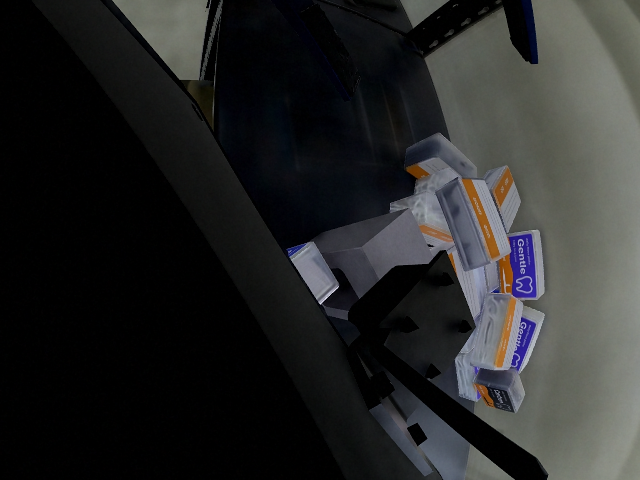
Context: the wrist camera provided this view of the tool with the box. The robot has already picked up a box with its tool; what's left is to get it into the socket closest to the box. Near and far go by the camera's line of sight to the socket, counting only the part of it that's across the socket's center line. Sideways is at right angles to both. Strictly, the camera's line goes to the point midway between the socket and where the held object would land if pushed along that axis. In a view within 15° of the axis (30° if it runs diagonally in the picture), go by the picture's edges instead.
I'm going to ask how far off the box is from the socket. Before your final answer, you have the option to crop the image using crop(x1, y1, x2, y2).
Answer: crop(230, 200, 400, 370)
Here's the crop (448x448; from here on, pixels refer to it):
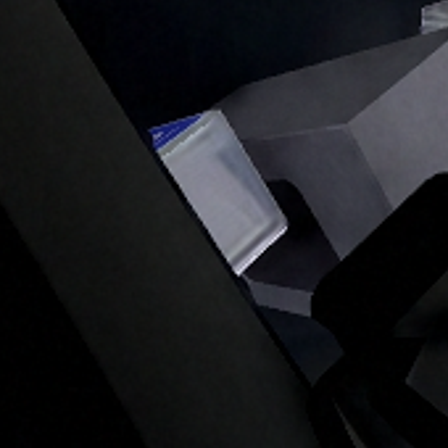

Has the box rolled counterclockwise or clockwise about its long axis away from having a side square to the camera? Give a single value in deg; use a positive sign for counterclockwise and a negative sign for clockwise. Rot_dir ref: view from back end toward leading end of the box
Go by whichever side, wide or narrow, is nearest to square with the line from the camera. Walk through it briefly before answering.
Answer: Across its leading end, its midline runs from (170, 121) to (234, 223)
Square to the camera, that would run from (164, 125) to (241, 221)
So it's rolled about 14° clockwise
So: -14

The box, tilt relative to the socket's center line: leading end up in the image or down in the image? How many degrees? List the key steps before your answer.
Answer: Leading end at (202, 173)
10 mm back along its center line: (176, 194)
If it were straight, that would be at (174, 194)
The difference has a component of 1.7 px down in the image
At about 3.82 px/mm, that's 1.7 / 3.82 = 0.4 mm
Its back end leans asin(0.4 / 10) = 2° that way, so its leading end points up in the image
So: up, 2 deg

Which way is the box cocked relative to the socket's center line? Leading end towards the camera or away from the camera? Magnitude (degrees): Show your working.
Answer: If it were straight, the box would be seen about 68° from end-on
It's seen about 63° from end-on
Its back end leans 68 - 63 = 5° towards the camera, so its leading end points away from the camera
So: away, 5 deg

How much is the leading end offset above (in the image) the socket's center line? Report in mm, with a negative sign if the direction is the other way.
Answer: 24.4
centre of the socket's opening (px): (266, 237)
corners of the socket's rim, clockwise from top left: (186, 183), (293, 179), (365, 302), (247, 280)
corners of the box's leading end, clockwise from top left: (129, 134), (223, 105), (293, 220), (187, 225)
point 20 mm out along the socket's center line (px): (212, 281)
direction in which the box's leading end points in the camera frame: [0.67, -0.51, 0.54]
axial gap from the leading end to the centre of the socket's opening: 4.8 mm
